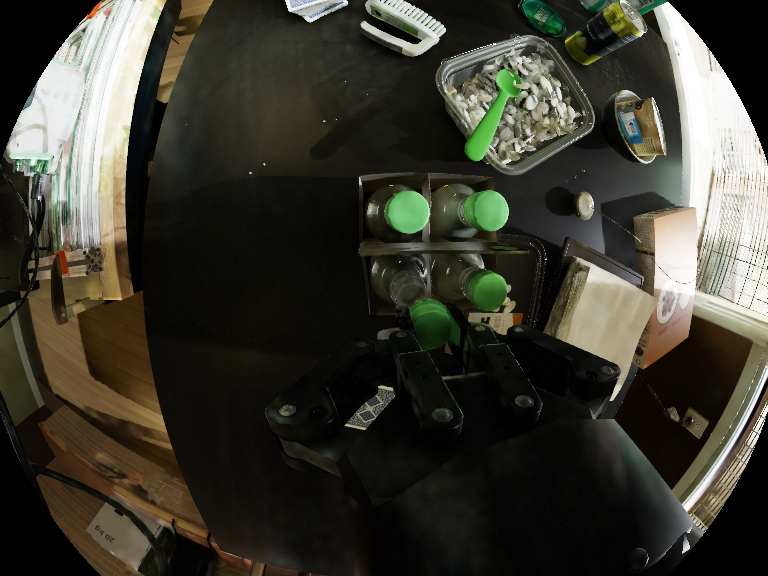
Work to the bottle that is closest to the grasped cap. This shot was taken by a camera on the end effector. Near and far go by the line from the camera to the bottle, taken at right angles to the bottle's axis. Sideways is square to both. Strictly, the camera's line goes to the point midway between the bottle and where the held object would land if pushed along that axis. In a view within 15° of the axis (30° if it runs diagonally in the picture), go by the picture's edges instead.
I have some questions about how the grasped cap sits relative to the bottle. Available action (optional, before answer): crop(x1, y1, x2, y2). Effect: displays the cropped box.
crop(370, 260, 480, 370)
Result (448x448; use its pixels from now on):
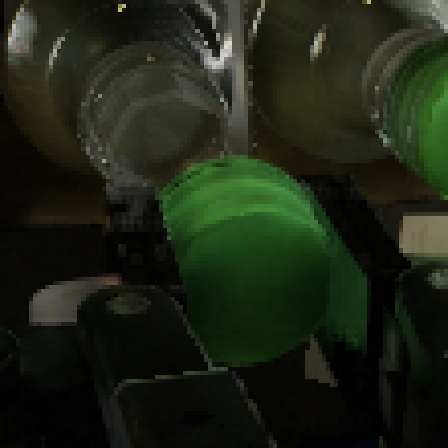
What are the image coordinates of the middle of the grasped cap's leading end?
[227, 231]
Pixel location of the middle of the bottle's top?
[172, 153]
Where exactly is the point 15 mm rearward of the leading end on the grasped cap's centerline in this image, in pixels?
[247, 283]
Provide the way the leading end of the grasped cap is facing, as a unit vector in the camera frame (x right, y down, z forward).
[-0.05, -0.39, 0.92]
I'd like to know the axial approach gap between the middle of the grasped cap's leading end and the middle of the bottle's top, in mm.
6 mm
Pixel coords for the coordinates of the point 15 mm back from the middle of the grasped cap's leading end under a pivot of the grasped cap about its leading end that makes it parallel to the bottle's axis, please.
[249, 268]
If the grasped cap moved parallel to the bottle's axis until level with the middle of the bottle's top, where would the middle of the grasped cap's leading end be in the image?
[220, 218]
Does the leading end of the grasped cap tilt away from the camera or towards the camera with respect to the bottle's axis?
towards
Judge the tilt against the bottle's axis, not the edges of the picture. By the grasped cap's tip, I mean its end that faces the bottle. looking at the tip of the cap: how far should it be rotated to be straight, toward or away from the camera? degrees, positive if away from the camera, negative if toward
+8°
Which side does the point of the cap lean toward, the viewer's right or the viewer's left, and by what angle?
The viewer's right, 5°
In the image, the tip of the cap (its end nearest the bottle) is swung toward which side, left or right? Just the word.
right
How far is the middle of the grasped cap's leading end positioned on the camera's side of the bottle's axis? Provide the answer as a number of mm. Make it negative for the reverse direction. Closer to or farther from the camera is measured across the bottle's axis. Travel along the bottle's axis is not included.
-13
